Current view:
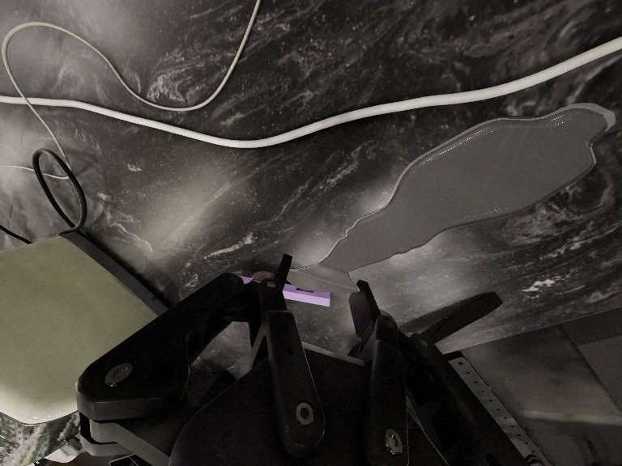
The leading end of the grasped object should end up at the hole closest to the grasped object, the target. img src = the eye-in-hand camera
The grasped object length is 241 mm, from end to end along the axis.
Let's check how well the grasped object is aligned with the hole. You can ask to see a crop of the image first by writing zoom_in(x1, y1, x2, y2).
zoom_in(240, 250, 340, 350)
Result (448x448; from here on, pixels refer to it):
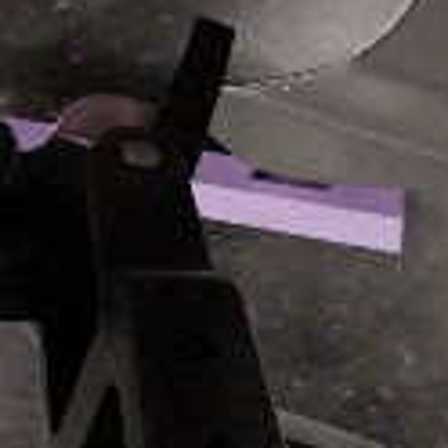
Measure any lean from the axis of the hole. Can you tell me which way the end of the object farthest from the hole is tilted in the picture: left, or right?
Right
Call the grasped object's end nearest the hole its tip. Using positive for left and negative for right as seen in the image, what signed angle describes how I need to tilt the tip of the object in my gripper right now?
-12°
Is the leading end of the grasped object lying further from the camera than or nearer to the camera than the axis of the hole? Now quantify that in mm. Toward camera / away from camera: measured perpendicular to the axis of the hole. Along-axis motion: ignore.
Further, 2.7 mm
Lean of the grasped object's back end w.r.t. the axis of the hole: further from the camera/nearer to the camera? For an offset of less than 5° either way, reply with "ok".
Nearer
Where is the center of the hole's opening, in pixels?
(290,180)
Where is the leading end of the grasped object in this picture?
(271,171)
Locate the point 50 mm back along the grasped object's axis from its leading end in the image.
(308,146)
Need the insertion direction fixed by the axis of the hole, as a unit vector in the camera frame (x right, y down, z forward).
[0.05, 0.62, 0.78]
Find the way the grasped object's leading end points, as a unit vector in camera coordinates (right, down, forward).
[-0.22, 0.38, 0.90]
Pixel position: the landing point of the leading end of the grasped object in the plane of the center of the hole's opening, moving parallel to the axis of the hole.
(273,175)
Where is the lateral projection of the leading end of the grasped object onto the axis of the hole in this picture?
(289,176)
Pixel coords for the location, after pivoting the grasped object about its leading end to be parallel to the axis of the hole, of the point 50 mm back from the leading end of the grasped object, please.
(251,91)
